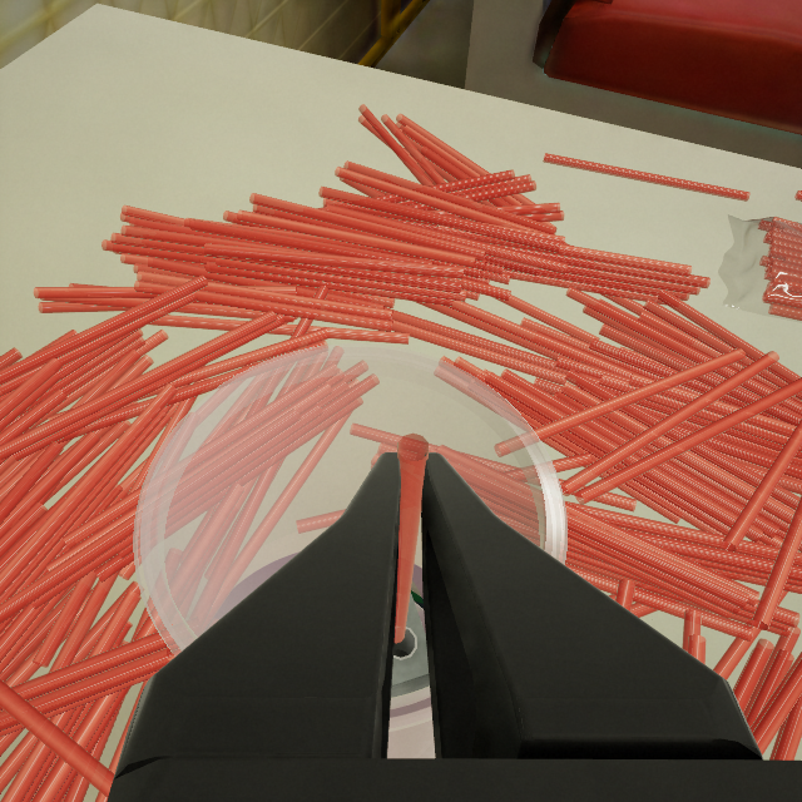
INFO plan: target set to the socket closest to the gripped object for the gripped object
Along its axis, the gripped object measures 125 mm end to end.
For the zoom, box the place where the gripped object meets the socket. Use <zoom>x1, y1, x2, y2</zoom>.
<zoom>340, 570, 470, 700</zoom>
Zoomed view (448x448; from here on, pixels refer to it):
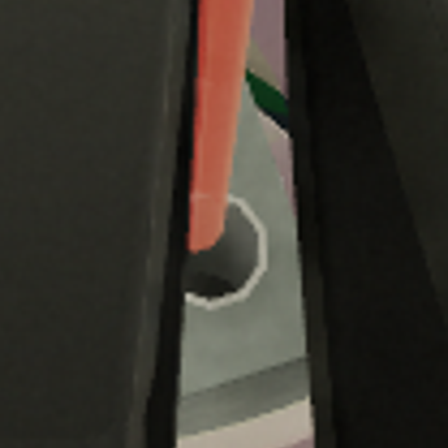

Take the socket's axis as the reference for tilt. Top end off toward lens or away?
toward

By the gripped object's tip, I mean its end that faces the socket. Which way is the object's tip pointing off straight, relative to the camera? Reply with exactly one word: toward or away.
away

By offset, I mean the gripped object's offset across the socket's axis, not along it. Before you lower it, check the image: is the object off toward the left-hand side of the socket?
Yes

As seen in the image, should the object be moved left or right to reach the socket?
Right

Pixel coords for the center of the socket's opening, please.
(209, 247)

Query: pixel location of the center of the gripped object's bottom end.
(194, 220)

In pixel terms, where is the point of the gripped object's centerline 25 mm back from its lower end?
(201, 144)

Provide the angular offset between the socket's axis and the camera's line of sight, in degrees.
18.8

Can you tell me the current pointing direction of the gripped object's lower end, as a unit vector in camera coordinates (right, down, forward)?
[-0.03, 0.53, 0.85]

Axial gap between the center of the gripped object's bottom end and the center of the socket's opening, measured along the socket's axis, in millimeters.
7.9 mm

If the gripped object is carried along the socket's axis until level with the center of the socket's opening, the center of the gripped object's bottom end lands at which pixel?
(191, 249)
